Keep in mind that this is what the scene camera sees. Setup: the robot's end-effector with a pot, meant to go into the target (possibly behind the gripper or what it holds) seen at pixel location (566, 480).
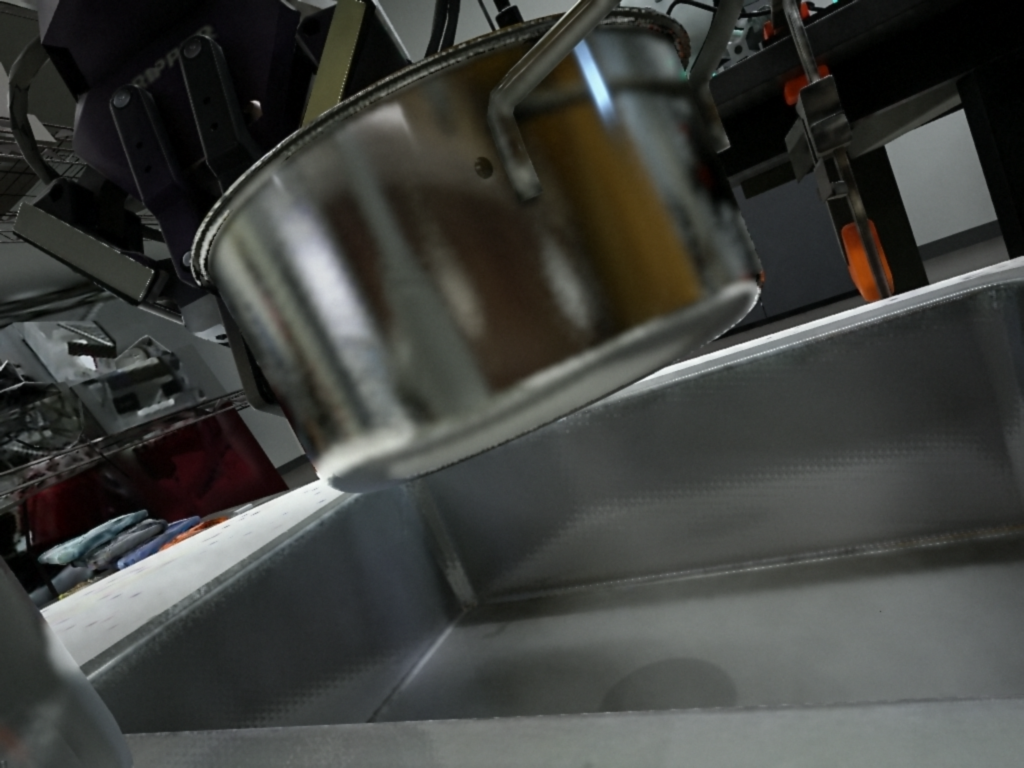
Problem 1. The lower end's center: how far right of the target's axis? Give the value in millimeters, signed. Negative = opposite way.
3.3

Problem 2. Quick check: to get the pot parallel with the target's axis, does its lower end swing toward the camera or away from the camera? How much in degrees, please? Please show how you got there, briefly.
If it were straight, the pot would be seen about 81° from end-on
It's seen about 86° from end-on
Its upper end leans 86 - 81 = 5° away from the camera, so its lower end points toward the camera
=> away, 5°

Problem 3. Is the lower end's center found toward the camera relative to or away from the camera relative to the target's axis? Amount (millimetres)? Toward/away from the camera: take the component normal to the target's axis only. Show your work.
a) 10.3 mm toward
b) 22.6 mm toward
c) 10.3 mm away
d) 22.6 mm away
Lower end at (550, 405), target at (566, 480)
Gap along the axis ≈ 17.1 mm
Pushed straight in, it lands at (574, 465)
Its miss has a component of 11.2 px away from the camera
Scale that way ≈ 1.09 px/mm
Offset = 11.2 / 1.09 = 10.3 mm
=> c

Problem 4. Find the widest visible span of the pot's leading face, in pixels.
424 px

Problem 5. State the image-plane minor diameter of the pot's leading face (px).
32 px

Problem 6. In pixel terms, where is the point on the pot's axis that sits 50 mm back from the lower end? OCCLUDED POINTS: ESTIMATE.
(468, 229)

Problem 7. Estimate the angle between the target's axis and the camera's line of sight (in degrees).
74°

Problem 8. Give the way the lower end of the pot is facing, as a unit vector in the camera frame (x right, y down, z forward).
[0.42, 0.91, 0.01]
